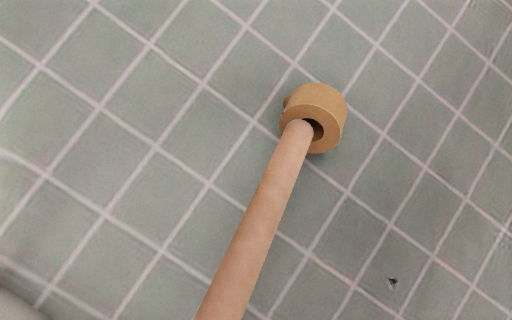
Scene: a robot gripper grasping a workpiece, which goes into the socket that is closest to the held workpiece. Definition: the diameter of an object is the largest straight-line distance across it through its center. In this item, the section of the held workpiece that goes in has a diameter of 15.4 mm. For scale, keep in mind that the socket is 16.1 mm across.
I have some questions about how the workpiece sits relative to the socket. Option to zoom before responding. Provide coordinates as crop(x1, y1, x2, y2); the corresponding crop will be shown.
crop(240, 80, 360, 200)
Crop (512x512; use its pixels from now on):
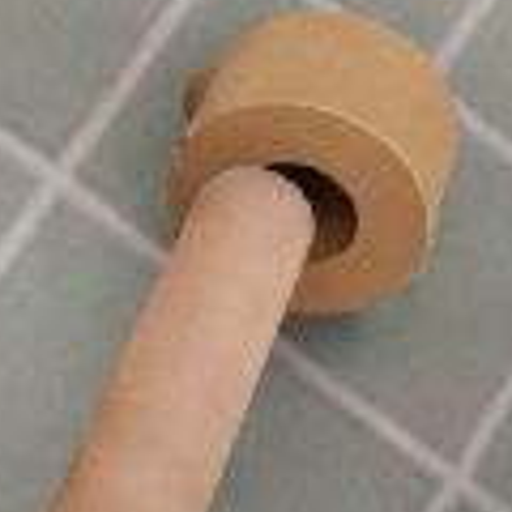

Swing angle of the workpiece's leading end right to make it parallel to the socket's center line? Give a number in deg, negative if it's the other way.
-1

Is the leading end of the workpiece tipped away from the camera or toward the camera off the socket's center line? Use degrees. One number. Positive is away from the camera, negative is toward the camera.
-1
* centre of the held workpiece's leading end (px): (261, 202)
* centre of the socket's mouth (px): (294, 214)
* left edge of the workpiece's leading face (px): (213, 183)
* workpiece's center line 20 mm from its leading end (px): (216, 306)
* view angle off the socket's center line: 41 degrees
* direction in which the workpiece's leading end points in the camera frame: [0.35, -0.68, 0.65]

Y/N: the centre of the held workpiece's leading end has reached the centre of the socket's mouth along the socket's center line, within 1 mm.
yes
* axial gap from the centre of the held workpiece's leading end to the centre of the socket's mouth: 1 mm
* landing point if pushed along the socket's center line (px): (263, 199)
